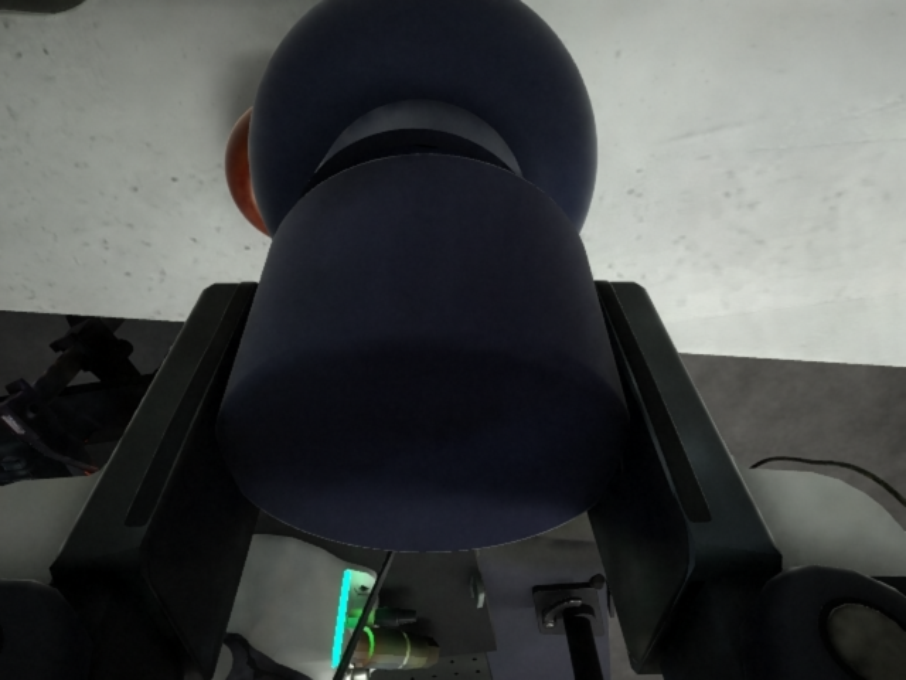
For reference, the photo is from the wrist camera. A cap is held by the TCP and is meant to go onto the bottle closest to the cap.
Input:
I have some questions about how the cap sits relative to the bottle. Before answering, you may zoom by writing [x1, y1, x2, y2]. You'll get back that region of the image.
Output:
[130, 80, 670, 620]
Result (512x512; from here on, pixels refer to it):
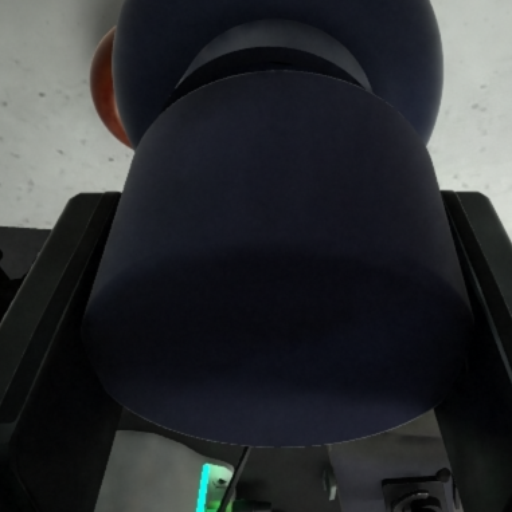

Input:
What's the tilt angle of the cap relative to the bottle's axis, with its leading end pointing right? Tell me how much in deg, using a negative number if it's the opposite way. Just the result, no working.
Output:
-1

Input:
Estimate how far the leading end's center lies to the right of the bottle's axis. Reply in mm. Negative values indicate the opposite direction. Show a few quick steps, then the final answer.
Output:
Leading end at [284, 201], bottle at [272, 171]
Gap along the axis ≈ 6.8 mm
Pushed straight on, it lands at [284, 181]
Its miss has a component of 12.4 px right
Scale that way ≈ 6.59 px/mm
Offset = 12.4 / 6.59 = 1.9 mm
=> 1.9

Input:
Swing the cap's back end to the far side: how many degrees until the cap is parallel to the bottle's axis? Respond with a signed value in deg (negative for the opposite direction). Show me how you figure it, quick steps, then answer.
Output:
If it were straight, the cap would be seen about 27° from end-on
It's seen about 43° from end-on
Its back end leans 43 - 27 = 16° to the far side, so its leading end points to the near side
=> -16

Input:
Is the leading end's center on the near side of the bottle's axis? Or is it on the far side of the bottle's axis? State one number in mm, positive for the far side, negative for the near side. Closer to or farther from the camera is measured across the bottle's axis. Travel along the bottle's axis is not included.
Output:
1.6

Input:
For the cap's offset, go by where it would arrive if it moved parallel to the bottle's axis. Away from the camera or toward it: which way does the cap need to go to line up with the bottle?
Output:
toward

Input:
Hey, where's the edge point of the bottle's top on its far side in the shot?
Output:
[267, 271]

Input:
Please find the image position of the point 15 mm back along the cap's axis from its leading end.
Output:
[282, 284]

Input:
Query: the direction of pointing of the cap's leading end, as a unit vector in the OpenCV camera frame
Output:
[-0.02, -0.74, 0.67]
